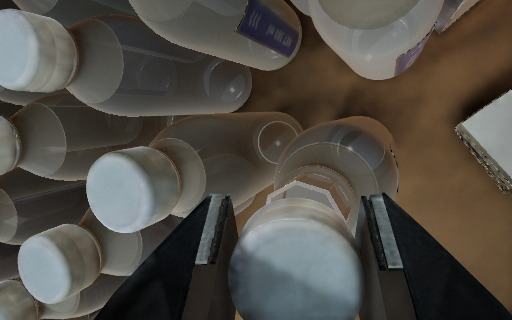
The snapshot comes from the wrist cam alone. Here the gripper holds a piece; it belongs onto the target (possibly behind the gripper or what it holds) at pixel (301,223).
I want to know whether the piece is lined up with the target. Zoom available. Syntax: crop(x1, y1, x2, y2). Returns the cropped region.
crop(200, 100, 420, 320)
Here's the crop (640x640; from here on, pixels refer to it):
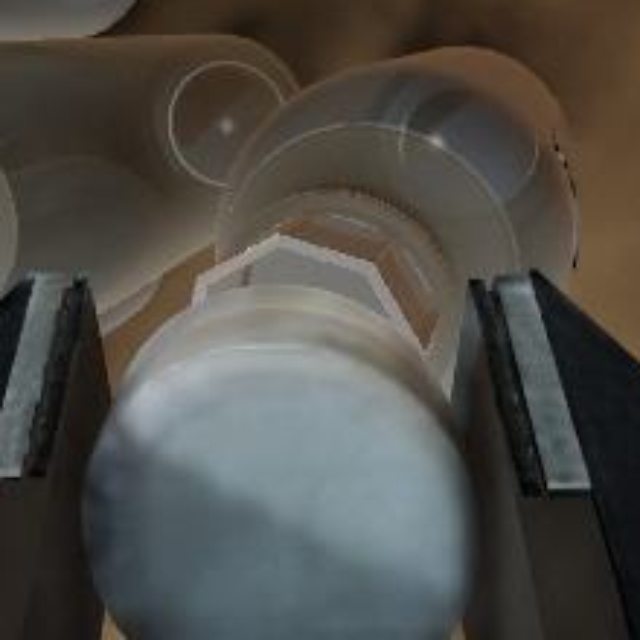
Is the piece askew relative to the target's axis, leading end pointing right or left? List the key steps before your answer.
Leading end at (279, 448)
10 mm back along its center line: (278, 496)
If it were straight, that would be at (250, 494)
The difference has a component of 27.5 px right
At about 11.56 px/mm, that's 27.5 / 11.56 = 2.4 mm
Its back end leans asin(2.4 / 10) = 14° that way, so its leading end points left
Final answer: left
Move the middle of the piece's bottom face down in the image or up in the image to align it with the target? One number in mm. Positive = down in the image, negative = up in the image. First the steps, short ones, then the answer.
Leading end at (279, 448), target at (294, 358)
Gap along the axis ≈ 13.0 mm
Pushed straight on, it lands at (310, 400)
Its miss has a component of 39.9 px down in the image
Scale that way ≈ 9.0 px/mm
Offset = 39.9 / 9.0 = 4.4 mm
Final answer: -4.4
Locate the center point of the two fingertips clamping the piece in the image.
(278, 392)
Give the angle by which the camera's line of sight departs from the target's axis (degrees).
23°
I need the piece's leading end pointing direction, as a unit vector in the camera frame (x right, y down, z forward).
[0.13, -0.14, 0.98]
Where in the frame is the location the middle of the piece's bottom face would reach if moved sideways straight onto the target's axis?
(262, 401)
